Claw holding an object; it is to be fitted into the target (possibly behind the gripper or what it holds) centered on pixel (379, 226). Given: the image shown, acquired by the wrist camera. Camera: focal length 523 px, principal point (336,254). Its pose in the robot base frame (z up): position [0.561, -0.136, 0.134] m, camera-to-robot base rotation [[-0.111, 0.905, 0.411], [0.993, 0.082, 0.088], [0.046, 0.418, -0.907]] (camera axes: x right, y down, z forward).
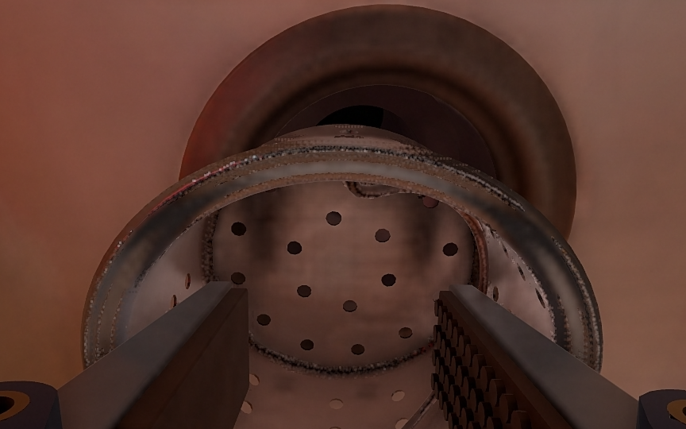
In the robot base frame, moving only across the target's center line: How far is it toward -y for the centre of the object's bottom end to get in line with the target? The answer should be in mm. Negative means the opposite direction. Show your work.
Move to the right ≈ 11.3 mm, along [-0.34, 0.94, 0.00]
Move further from the camera ≈ 6.5 mm, along [0.94, 0.34, 0.00]
y: 11.3 × 0.94 + 6.5 × 0.34 = 12.8 mm
So: -12.8
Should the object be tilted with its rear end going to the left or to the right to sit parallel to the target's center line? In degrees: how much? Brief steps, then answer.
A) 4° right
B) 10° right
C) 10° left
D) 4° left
Leading end at (342,263)
30 mm back along its center line: (340,345)
If it were straight, that would be at (351,338)
The difference has a component of 13.3 px to the left
At about 5.74 px/mm, that's 13.3 / 5.74 = 2.3 mm
Its rear end leans asin(2.3 / 30) = 4° that way, so its leading end points to the right
So: A
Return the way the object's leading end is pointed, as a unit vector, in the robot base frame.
[-0.06, 0.06, -1.00]
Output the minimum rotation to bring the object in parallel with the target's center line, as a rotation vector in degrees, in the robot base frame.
[-4, -3, 0]
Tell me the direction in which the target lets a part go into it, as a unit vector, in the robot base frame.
[0.00, 0.00, -1.00]
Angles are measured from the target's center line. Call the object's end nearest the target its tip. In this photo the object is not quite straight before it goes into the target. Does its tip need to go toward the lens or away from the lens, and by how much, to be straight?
Away from the lens, 2°
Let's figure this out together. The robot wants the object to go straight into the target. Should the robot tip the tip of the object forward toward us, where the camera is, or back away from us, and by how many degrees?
Back away from us, 2 degrees.
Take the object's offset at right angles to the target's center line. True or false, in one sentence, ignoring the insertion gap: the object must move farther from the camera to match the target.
True, it must move farther from the camera.
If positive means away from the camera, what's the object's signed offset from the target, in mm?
-6.5 mm
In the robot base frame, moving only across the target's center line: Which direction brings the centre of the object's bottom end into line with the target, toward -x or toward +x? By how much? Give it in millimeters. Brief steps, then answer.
Move to the right ≈ 11.3 mm, along [-0.34, 0.94, 0.00]
Move further from the camera ≈ 6.5 mm, along [0.94, 0.34, 0.00]
x: 11.3 × -0.34 + 6.5 × 0.94 = 2.3 mm
So: 2.3 mm +x
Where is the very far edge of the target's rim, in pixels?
(407,355)
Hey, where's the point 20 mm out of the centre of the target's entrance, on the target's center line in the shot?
(389,256)
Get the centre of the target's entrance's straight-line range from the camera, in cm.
14.9 cm
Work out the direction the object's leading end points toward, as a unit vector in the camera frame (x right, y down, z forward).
[0.02, -0.46, 0.89]
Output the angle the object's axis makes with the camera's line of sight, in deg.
29
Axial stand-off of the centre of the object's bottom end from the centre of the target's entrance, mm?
31.1 mm
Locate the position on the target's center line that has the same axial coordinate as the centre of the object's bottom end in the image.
(396,276)
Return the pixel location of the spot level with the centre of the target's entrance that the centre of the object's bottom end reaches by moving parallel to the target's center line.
(335,214)
